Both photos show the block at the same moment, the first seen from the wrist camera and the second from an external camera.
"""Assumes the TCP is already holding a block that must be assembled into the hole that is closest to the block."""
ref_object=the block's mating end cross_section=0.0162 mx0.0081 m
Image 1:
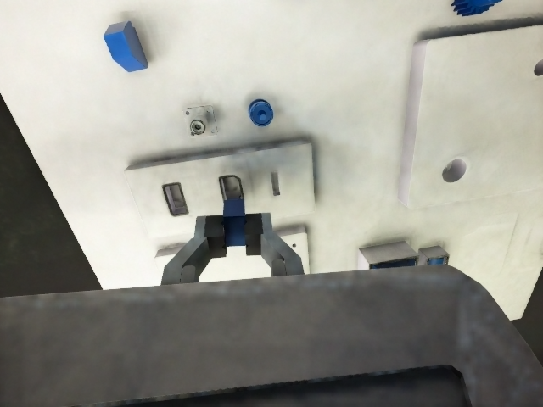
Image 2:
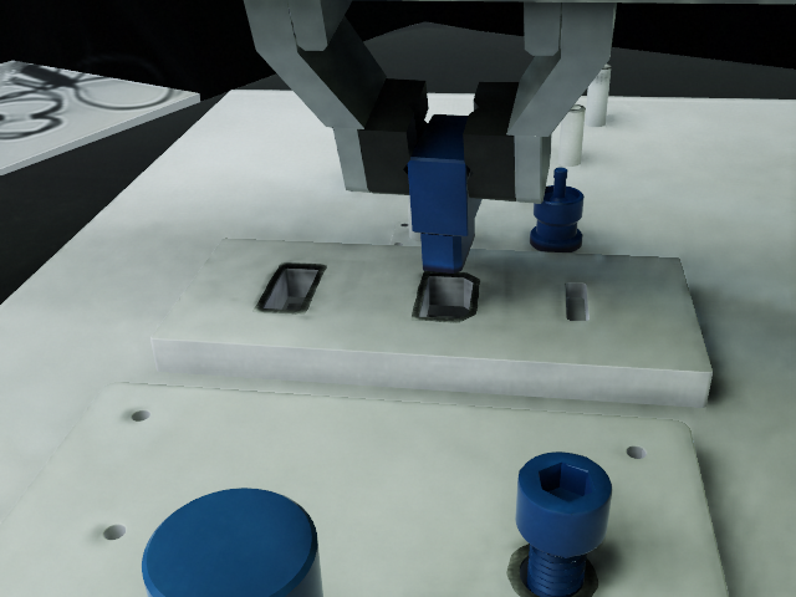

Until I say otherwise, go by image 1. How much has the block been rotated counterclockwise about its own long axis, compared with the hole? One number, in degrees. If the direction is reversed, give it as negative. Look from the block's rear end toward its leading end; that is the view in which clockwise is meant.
-7
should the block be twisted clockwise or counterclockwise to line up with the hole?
counterclockwise
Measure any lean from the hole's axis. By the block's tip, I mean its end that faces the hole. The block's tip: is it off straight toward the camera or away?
Toward, by 7°.
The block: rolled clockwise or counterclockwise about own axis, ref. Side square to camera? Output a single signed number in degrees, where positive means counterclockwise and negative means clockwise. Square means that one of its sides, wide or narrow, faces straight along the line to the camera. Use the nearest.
3
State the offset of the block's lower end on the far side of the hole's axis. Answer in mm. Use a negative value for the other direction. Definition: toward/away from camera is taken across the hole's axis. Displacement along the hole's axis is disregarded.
5.2
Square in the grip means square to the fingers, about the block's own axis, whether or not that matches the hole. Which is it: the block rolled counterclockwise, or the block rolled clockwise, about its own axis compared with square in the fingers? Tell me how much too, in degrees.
clockwise, 1 degree
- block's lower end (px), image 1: (235, 208)
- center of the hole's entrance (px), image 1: (232, 191)
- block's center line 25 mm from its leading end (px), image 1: (235, 234)
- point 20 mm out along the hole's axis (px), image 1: (231, 205)
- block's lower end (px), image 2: (450, 251)
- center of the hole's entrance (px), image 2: (447, 295)
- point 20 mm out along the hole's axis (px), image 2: (447, 215)
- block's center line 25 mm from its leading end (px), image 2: (446, 145)
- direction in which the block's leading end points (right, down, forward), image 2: [0.07, 0.81, 0.59]
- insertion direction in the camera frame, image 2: [0.03, 0.87, 0.50]
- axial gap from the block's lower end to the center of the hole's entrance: 14.1 mm
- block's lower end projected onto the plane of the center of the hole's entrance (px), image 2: (449, 307)
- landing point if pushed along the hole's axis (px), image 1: (235, 198)
